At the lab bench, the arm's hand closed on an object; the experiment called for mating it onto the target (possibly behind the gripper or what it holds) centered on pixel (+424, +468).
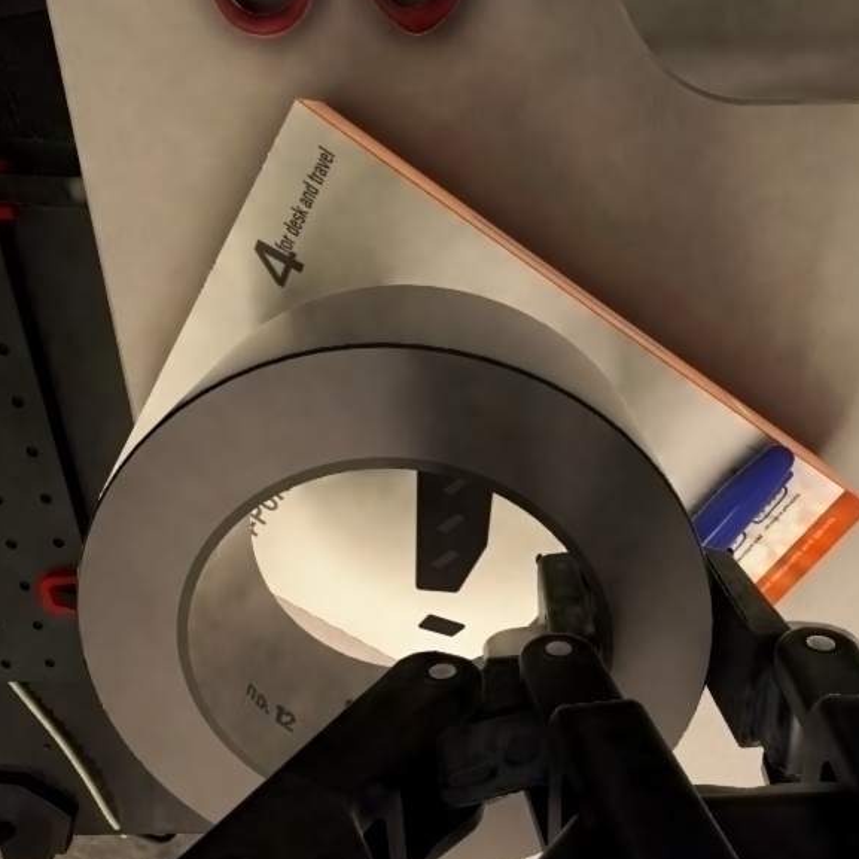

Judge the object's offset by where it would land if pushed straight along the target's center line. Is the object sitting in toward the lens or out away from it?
in
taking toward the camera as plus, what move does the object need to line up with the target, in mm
-1 mm
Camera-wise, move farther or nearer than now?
Farther
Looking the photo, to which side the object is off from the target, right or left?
Left
